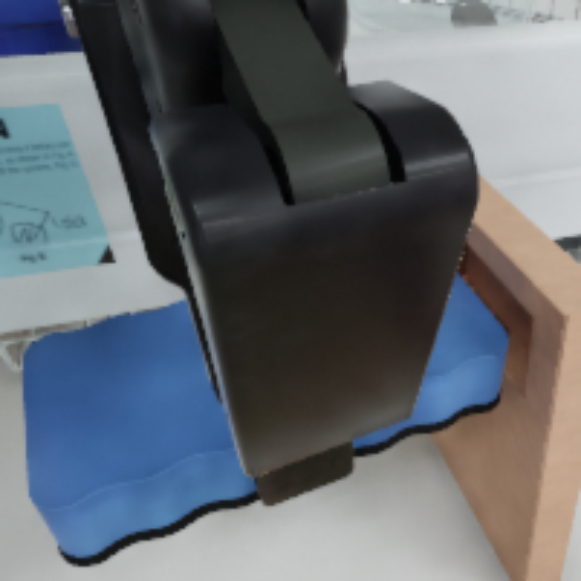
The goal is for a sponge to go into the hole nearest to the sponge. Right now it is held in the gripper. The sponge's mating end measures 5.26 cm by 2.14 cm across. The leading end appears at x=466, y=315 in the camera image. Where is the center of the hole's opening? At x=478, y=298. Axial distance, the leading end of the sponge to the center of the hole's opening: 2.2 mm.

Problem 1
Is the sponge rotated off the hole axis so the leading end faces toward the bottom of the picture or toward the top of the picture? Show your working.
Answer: Leading end at x=466, y=315
50 mm back along its center line: x=295, y=369
If it were straight, that would be at x=291, y=359
The difference has a component of 10.2 px toward the bottom of the picture
At about 3.92 px/mm, that's 10.2 / 3.92 = 2.6 mm
Its tail end leans asin(2.6 / 50) = 3° that way, so its leading end points toward the top of the picture
Answer: up

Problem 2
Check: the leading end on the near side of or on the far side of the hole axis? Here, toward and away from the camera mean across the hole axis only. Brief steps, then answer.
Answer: Leading end at x=466, y=315, hole at x=478, y=298
Gap along the axis ≈ 2.2 mm
Pushed straight in, it lands at x=473, y=313
Its miss has a component of 7.8 px to the far side
Scale that way ≈ 1.32 px/mm
Offset = 7.8 / 1.32 = 5.9 mm
Answer: far side

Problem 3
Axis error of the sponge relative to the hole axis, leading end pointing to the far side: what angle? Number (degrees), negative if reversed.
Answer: +3

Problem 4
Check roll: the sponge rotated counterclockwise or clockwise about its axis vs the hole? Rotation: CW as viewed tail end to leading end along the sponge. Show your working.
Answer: Across its leading end, its midline runs from x=430, y=270 to x=509, y=367
Matched to the hole, that would run from x=430, y=275 to x=510, y=362
So it's rolled about 5° clockwise
Answer: clockwise

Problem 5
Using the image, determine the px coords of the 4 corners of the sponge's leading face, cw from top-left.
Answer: x=431, y=241, x=514, y=337, x=505, y=394, x=429, y=297

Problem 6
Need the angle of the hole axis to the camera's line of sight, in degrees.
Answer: 68°

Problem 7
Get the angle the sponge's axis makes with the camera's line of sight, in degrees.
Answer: 66°

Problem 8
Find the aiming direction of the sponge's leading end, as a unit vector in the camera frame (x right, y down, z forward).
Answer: [0.87, -0.27, 0.40]

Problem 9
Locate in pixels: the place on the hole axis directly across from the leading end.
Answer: x=470, y=299
